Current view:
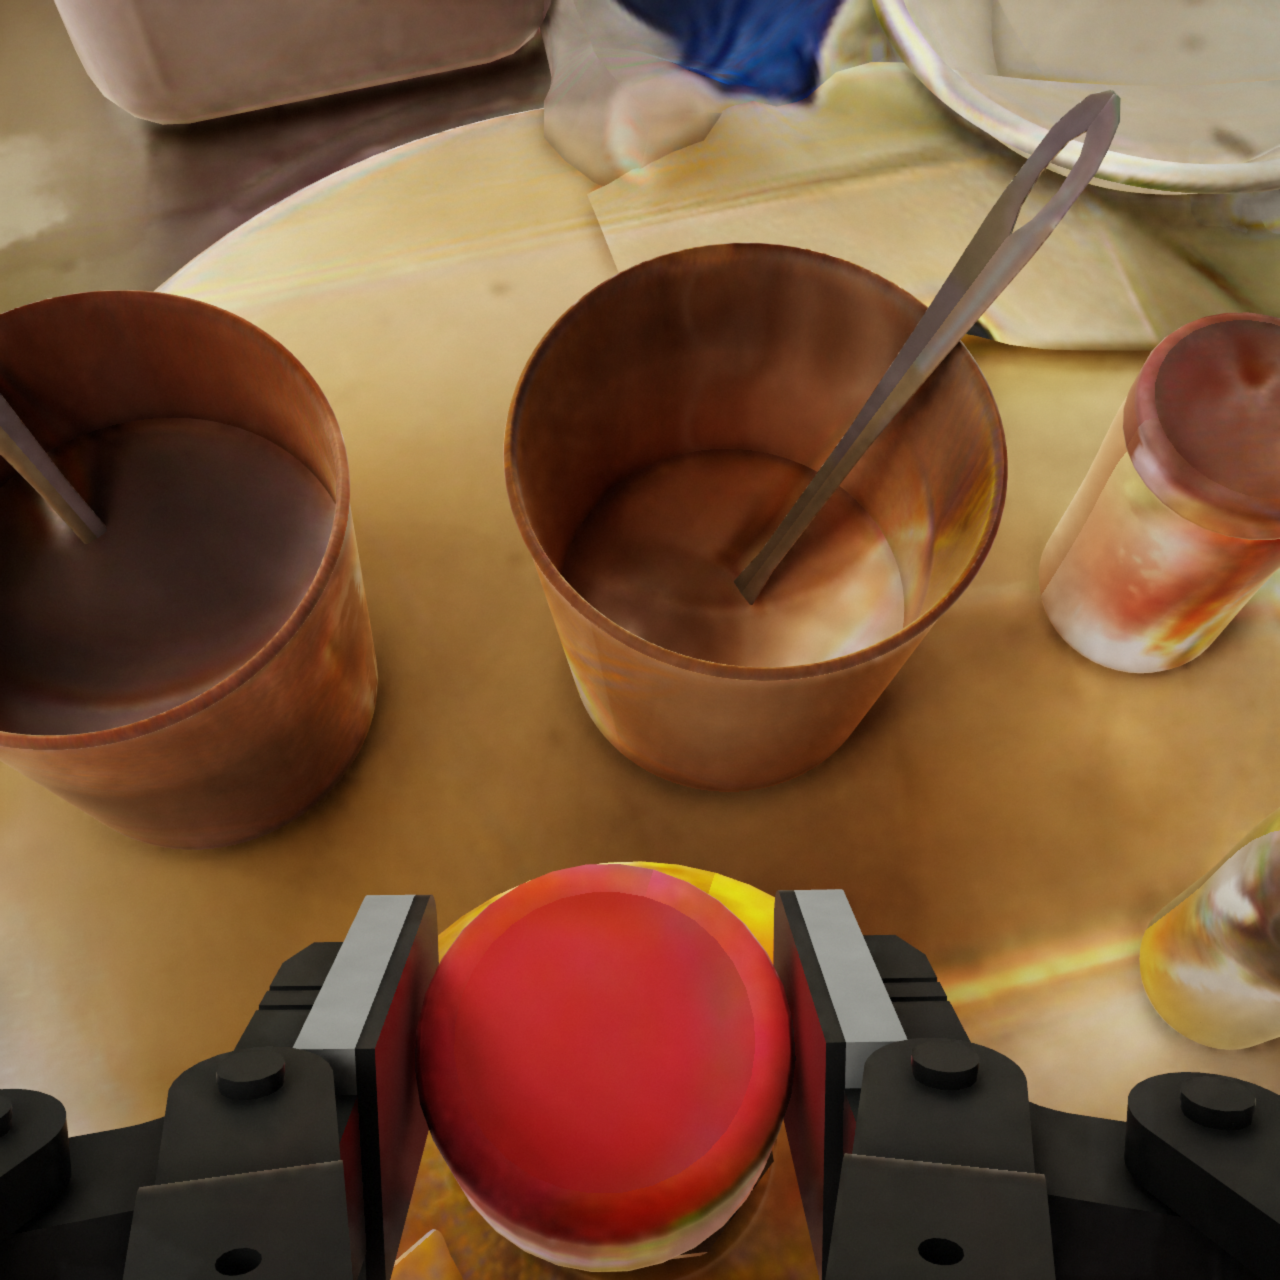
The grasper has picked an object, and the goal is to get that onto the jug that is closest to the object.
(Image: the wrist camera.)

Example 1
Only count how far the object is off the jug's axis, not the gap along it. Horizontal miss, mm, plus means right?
-3.4 mm
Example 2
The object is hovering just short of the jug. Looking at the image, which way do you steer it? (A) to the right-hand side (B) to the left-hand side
A
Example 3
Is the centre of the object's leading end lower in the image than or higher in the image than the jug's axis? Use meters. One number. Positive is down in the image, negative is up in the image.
-0.0022
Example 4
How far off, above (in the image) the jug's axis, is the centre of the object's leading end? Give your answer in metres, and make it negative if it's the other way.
+0.0022
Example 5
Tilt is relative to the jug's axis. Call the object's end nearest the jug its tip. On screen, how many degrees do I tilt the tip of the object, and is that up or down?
6°, up
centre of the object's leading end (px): [608, 1089]
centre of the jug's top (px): [639, 1120]
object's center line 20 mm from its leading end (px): [605, 1040]
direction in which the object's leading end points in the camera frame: [-0.01, 0.50, 0.87]
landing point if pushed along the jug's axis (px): [608, 1099]
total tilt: 6 degrees
